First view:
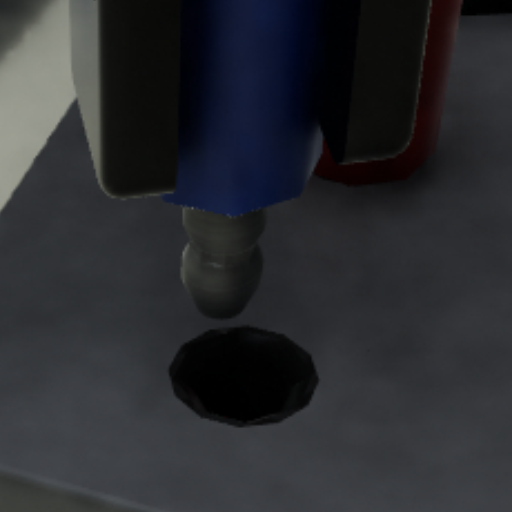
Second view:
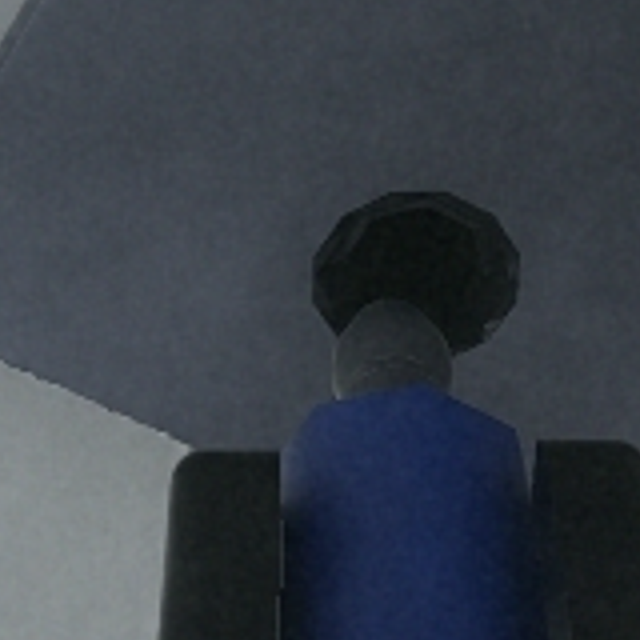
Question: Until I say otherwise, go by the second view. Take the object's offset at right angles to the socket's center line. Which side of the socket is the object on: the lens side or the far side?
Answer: the lens side
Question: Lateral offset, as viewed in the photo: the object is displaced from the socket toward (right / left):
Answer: Left
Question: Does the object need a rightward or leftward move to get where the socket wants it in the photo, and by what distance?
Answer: Rightward, 2.3 mm
